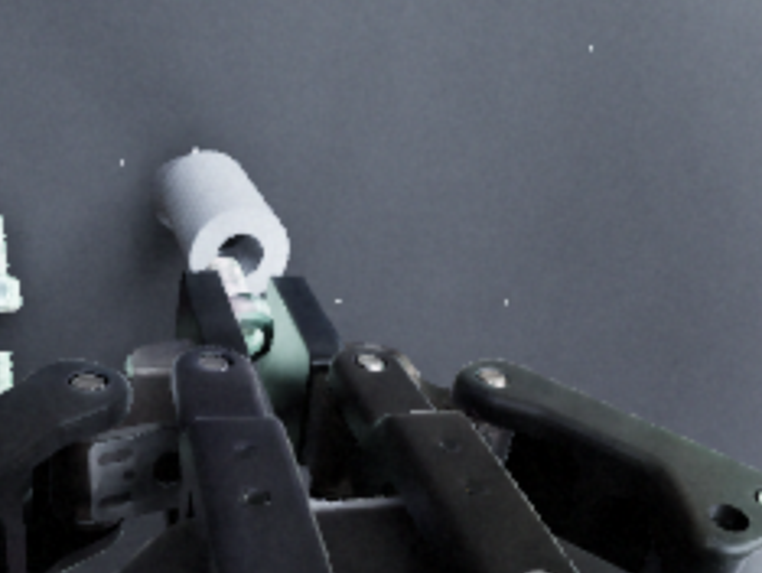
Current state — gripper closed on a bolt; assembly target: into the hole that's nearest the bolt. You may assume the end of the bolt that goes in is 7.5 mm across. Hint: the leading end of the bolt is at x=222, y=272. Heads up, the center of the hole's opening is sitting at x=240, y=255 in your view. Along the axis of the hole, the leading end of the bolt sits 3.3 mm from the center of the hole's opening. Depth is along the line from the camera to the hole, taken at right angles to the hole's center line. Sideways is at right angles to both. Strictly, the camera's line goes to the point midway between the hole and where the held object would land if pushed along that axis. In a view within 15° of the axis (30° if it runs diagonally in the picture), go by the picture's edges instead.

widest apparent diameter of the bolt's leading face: 36 px
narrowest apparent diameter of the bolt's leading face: 29 px
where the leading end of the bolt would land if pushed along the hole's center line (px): x=219, y=265
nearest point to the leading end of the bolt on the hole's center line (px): x=243, y=262

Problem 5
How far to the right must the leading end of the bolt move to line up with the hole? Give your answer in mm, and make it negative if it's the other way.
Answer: 4.9

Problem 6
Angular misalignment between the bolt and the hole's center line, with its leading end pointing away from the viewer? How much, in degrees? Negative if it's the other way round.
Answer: -4

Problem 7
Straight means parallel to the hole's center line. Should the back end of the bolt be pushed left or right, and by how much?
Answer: Right, 4°

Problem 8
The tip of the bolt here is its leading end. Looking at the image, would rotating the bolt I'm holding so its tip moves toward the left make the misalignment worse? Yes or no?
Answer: No
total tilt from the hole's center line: 6°
